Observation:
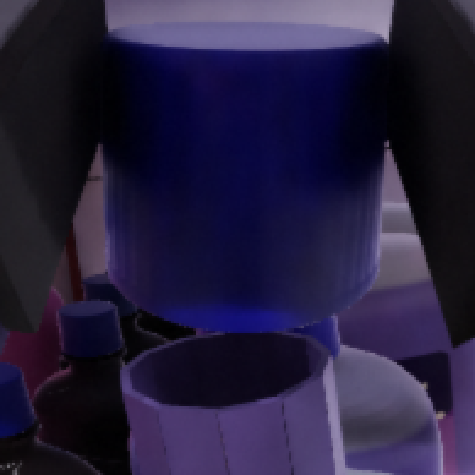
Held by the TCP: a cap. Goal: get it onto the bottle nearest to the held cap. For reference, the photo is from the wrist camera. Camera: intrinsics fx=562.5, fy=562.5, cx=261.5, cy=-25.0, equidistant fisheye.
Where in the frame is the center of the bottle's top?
(223, 365)
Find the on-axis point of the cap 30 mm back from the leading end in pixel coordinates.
(244, 54)
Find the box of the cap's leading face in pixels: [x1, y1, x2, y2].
[105, 205, 378, 334]
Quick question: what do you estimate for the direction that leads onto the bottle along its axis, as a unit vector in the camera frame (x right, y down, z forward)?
[0.13, 0.95, -0.27]
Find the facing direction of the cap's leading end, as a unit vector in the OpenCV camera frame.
[-0.02, 1.00, 0.00]
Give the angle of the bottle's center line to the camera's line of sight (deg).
67°
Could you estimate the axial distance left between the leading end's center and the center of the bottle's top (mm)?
19 mm
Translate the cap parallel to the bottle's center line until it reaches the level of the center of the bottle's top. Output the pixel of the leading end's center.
(259, 371)
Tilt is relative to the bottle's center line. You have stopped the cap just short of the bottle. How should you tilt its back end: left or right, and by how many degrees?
Left, 7°
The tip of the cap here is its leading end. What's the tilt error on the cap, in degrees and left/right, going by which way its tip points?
7° left
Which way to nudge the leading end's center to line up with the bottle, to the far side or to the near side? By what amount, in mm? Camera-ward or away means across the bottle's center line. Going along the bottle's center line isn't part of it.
Far side, 4 mm
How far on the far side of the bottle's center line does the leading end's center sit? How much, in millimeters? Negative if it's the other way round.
-4
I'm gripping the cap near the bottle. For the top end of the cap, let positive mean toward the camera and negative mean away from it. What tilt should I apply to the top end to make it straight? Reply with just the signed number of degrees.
-16
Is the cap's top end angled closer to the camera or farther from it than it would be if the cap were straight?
It's angled closer to the camera.
